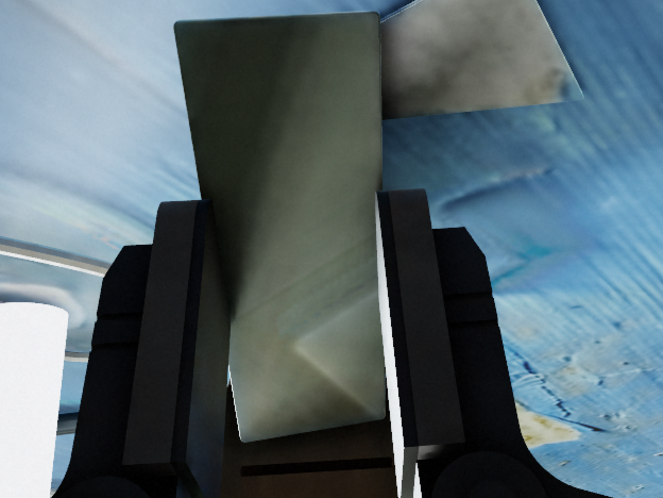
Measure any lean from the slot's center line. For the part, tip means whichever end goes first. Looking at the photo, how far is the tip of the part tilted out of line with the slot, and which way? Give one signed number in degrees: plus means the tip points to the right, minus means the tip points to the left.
-5.7°
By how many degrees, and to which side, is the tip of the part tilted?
5.7° to the left
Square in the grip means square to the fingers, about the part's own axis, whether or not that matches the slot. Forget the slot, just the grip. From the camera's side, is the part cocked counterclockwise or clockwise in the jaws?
counterclockwise
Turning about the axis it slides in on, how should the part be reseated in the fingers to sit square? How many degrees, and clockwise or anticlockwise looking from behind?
5.9 degrees clockwise
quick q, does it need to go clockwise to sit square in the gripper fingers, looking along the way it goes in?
yes
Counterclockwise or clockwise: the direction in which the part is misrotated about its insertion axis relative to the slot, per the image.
counterclockwise
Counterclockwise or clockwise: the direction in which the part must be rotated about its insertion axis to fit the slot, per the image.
clockwise
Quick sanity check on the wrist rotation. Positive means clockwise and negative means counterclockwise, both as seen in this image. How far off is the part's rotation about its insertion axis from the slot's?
-7.0°
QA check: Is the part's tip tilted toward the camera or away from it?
The tip is tilted 23.1° toward the camera.
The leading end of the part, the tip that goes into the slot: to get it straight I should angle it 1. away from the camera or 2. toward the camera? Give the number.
1
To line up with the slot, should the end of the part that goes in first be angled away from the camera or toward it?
away
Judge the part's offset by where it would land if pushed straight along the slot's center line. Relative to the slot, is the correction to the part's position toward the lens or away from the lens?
Toward the lens
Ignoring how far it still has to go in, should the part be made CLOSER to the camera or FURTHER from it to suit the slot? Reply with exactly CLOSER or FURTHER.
CLOSER
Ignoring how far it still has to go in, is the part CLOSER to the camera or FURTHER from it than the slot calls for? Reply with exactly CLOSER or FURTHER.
FURTHER
